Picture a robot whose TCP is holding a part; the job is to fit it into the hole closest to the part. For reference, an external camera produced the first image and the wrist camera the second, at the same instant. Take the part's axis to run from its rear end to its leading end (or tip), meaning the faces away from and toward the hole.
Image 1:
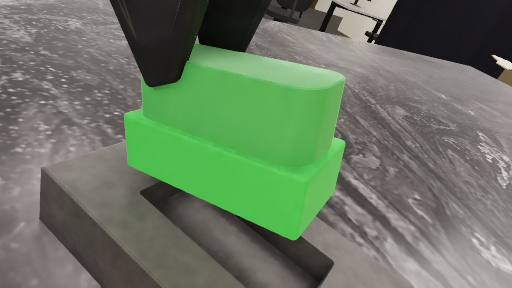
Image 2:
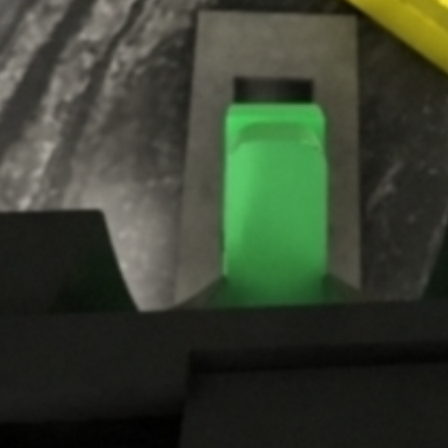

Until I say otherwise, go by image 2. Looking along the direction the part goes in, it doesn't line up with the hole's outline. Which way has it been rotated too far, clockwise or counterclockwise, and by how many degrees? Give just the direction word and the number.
counterclockwise 1.8
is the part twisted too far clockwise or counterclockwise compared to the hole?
counterclockwise
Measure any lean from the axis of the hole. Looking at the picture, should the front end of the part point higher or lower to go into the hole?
lower
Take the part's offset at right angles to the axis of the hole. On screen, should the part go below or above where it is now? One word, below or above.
above
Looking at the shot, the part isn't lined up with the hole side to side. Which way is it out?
Right
